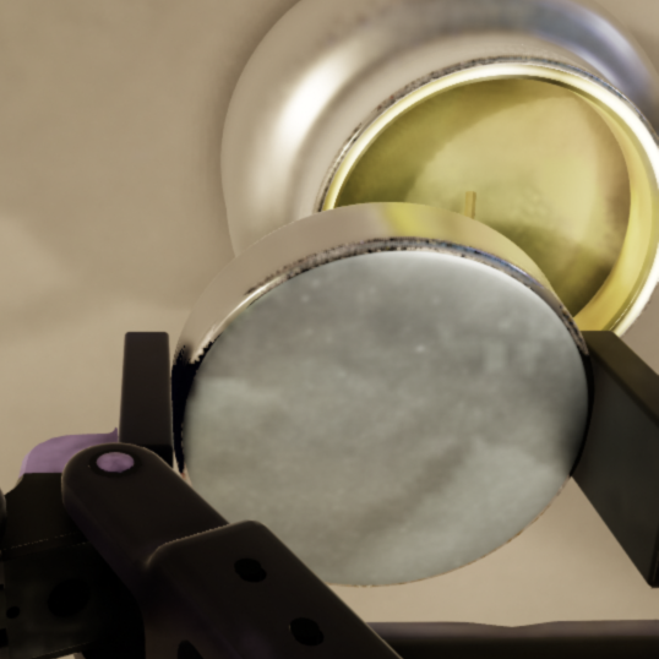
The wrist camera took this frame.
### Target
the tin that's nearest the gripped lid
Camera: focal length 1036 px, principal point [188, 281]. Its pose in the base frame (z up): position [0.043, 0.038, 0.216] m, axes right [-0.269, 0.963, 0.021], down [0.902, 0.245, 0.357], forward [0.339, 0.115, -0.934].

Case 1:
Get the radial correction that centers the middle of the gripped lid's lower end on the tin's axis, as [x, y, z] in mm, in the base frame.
[-26.2, 13.2, 0.0]
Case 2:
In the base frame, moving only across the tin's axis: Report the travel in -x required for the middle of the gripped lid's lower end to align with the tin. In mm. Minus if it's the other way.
26
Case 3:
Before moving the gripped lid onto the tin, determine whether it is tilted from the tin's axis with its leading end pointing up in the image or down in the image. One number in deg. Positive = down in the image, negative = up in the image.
-6.4
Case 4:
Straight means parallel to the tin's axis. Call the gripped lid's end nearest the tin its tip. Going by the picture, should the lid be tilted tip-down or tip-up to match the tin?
tip-down
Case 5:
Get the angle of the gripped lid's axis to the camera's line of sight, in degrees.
34.6°
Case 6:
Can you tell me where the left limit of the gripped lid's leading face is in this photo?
[170, 385]
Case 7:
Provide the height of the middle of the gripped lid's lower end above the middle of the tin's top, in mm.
6 mm
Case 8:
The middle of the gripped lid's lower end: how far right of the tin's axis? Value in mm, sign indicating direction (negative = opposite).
-20
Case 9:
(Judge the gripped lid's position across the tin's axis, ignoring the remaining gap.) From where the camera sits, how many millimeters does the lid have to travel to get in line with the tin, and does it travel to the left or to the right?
20 mm, to the right
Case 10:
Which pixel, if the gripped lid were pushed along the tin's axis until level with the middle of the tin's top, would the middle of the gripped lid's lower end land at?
[361, 366]
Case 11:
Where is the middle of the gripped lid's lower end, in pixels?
[368, 383]
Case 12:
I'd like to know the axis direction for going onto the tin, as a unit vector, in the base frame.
[0.00, 0.00, -1.00]
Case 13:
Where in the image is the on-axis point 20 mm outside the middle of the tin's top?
[535, 287]
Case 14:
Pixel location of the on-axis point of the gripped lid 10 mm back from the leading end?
[380, 419]
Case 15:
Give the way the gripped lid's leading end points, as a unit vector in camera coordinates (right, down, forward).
[-0.02, -0.46, 0.89]
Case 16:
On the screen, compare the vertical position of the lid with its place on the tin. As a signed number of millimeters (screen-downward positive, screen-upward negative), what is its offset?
+22 mm
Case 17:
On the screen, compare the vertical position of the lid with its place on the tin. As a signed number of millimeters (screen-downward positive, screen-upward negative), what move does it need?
-22 mm
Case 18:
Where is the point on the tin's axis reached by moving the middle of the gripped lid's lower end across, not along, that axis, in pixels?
[505, 255]
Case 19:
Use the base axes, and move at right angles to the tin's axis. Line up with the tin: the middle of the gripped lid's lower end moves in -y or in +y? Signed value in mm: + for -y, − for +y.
-13
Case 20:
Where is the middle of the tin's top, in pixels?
[493, 242]
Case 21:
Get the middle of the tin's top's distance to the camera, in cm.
17.2 cm
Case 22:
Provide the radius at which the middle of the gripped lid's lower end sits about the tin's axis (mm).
29 mm
